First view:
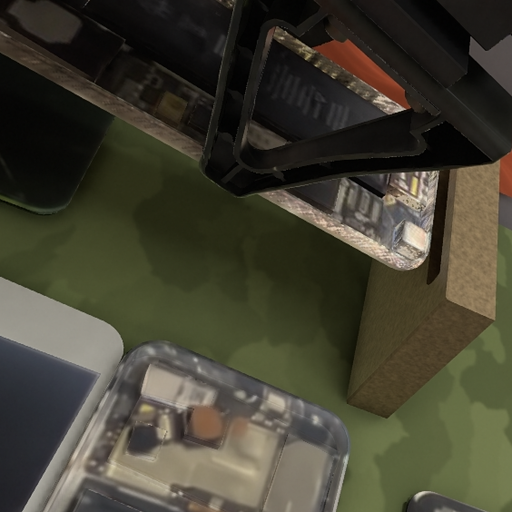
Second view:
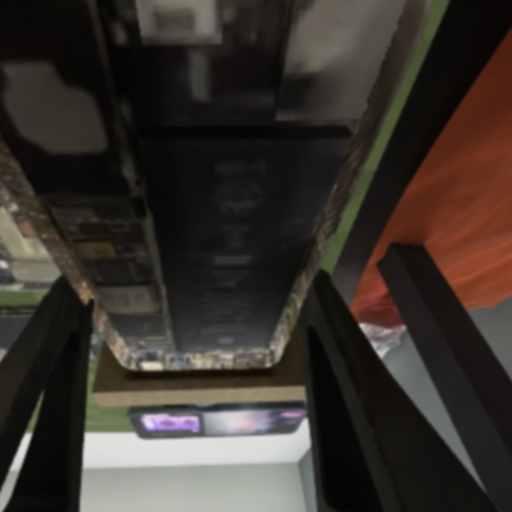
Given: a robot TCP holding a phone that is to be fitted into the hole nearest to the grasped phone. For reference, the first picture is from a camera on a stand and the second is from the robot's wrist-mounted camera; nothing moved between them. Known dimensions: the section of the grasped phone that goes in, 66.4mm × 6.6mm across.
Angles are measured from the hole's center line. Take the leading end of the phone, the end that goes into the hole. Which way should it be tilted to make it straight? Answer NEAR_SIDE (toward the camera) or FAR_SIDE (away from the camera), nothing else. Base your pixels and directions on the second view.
NEAR_SIDE
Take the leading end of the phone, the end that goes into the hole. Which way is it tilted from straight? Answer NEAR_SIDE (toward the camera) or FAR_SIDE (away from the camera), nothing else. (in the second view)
FAR_SIDE
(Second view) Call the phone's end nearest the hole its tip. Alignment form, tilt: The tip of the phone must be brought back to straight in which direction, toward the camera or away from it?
The tip must be brought back 7° toward the camera.
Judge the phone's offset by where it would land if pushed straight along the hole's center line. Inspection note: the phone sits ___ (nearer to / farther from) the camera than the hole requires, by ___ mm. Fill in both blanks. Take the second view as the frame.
Farther from, 1.6 mm
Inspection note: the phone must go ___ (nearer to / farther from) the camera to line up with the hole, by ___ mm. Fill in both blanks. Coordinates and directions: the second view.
Nearer to, 1.6 mm
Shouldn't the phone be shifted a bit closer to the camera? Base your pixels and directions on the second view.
Yes
